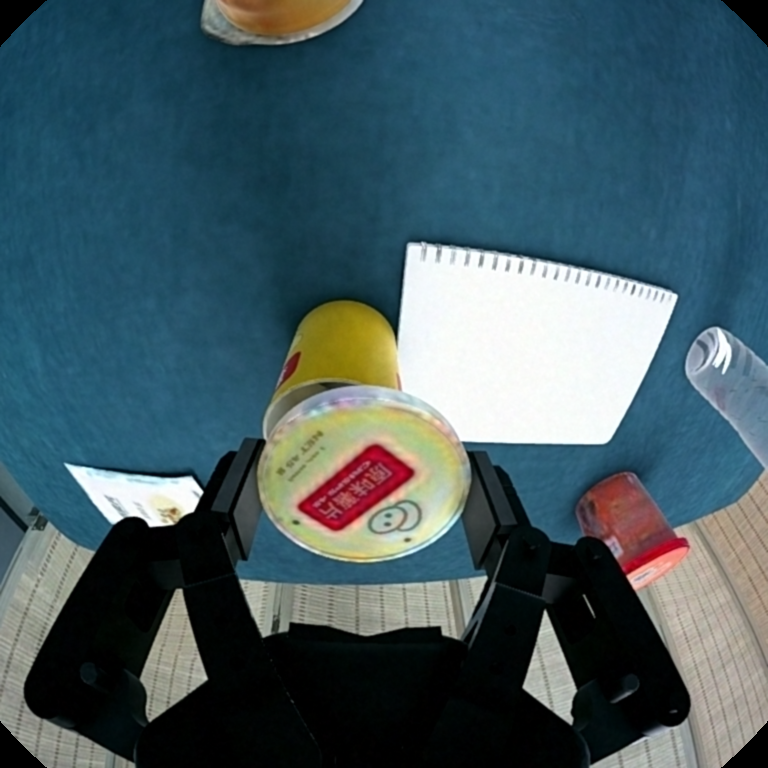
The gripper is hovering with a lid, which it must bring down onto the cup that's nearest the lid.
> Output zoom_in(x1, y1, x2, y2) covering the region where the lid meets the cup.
zoom_in(200, 190, 580, 570)
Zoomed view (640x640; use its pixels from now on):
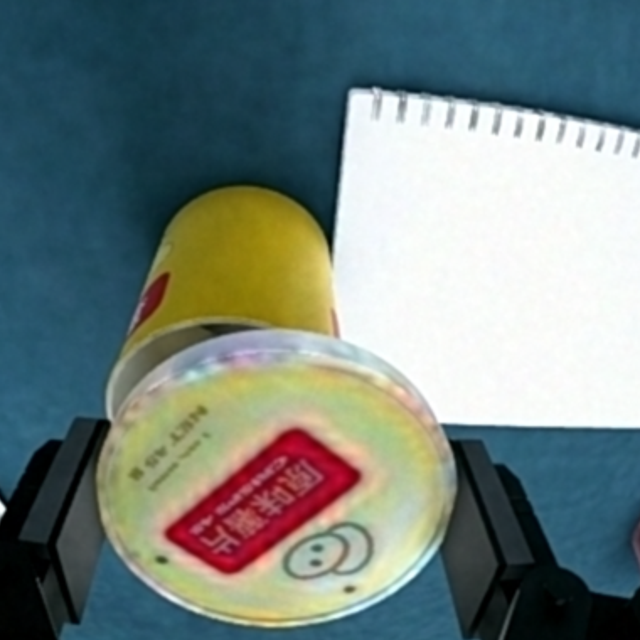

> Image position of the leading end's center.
[276, 487]

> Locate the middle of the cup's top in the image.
[228, 422]

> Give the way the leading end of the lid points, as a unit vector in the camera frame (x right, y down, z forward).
[-0.06, -0.40, 0.92]

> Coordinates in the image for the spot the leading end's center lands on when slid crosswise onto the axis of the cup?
[220, 531]

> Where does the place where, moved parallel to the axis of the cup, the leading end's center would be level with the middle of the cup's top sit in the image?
[276, 375]

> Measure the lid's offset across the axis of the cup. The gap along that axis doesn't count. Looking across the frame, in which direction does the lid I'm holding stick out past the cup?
To the right.

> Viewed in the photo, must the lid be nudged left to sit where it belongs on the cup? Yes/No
Yes

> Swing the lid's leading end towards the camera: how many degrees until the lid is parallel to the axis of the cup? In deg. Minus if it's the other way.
+12

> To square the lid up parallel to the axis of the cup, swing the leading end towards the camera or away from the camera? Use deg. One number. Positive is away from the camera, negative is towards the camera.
-12

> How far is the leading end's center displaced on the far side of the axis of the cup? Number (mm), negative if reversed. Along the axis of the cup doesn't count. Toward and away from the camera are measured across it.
-16.9

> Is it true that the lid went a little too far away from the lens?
No

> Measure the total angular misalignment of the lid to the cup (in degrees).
12
